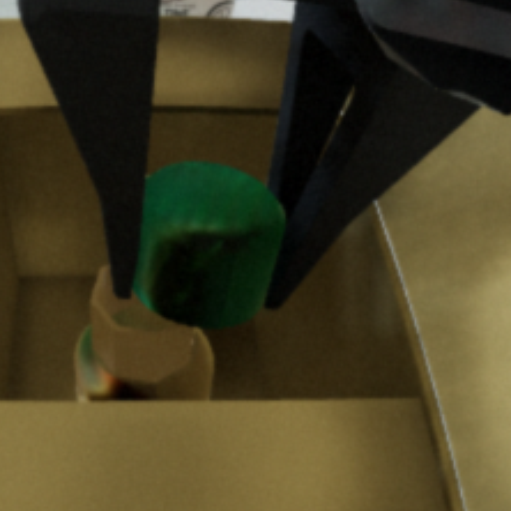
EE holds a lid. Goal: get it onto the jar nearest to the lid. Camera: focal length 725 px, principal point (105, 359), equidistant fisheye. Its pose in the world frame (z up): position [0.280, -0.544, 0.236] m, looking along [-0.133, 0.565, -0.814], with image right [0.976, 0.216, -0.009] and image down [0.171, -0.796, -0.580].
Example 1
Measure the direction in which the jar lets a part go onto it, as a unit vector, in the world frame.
[0.00, 0.00, -1.00]
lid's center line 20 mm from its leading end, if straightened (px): (205, 215)

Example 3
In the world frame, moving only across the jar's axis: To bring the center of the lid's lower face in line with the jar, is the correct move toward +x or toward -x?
-x
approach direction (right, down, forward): [0.01, 0.58, 0.81]
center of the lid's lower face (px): (197, 279)
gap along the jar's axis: 7.1 mm
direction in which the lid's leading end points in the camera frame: [-0.08, 0.66, 0.75]

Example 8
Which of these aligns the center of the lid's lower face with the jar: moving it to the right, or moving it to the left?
left

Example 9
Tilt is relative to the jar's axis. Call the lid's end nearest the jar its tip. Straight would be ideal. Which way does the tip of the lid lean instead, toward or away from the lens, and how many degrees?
Toward the lens, 7°

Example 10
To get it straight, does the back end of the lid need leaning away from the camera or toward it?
Toward the camera

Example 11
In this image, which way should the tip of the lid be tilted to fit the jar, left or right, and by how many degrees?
Right, 4 degrees

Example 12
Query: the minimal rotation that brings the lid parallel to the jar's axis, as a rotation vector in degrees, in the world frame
[7, -4, 0]
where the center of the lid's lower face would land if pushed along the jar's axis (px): (194, 299)

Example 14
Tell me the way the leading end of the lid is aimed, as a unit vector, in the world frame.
[-0.06, -0.12, -0.99]
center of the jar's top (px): (146, 292)
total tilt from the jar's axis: 8°
